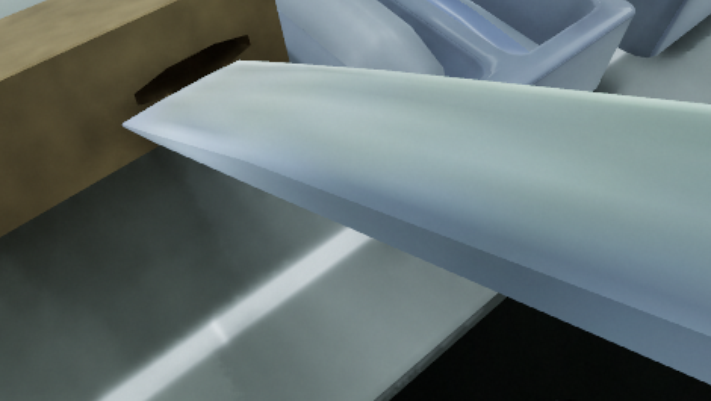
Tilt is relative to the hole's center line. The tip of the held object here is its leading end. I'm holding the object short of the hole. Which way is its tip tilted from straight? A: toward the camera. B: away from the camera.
B

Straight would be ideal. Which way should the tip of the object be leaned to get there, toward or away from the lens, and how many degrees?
Toward the lens, 4.4°

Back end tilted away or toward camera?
toward

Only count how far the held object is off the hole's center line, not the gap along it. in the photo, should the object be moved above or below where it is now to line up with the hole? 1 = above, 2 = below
1

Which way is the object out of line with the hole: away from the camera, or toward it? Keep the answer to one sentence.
It is out of line toward the camera.

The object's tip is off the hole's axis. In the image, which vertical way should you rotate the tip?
Up

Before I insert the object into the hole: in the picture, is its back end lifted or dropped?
Lifted

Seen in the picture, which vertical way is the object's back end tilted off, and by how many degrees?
Up, 5.6°
